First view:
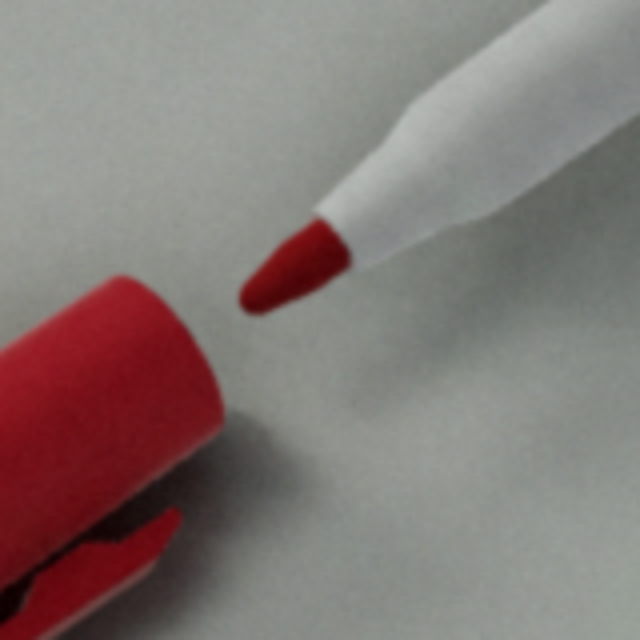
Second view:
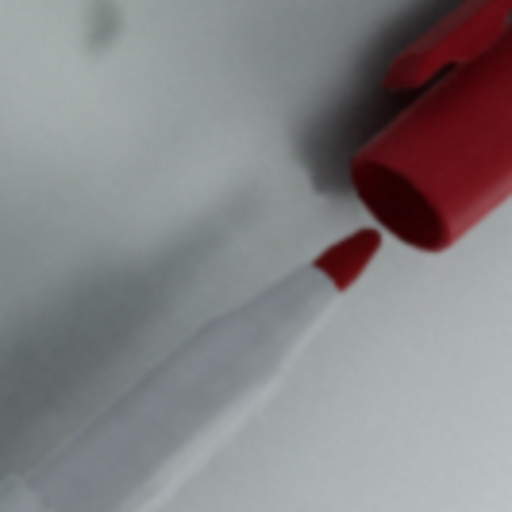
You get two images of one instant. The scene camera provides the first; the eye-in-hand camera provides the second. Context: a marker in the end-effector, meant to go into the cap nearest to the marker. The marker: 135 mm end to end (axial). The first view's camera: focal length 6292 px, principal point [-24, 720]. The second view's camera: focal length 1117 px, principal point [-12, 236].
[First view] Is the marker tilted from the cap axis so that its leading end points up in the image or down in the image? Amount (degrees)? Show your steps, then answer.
Leading end at [242, 308]
20 mm back along its center line: [512, 115]
If it were straight, that would be at [511, 123]
The difference has a component of 6.0 px up in the image
At about 17.3 px/mm, that's 6.0 / 17.3 = 0.3 mm
Its tail end leans asin(0.3 / 20) = 1° that way, so its leading end points down in the image
So: Down, 1°
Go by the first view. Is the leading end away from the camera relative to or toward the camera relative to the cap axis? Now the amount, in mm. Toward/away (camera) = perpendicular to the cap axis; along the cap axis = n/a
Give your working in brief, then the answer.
The first view: leading end at [242, 308], cap at [168, 352]
The second view: leading end at [377, 231], cap at [396, 204]
Let g be the gap along the axis, d the offset away from the first view's camera, and s the offset downward in the first view
s ≈ 0.3 mm
In the first view it looks 4.9 mm out along the axis: 0.95 g - 0.32 d = 4.9
In the second view it looks 2.6 mm out along the axis: 0.9 g + 0.41 d - 0.13 s = 2.6
Solving: g = 4.2 mm, d = -2.8 mm
So: Toward, 2.8 mm
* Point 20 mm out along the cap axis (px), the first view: [437, 167]
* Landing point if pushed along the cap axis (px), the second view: [414, 200]
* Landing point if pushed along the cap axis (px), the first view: [184, 347]
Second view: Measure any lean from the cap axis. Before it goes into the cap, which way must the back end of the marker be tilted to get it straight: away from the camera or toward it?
The back end must be tilted 2° away from the camera.
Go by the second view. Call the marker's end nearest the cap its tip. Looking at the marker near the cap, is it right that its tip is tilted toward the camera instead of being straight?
No
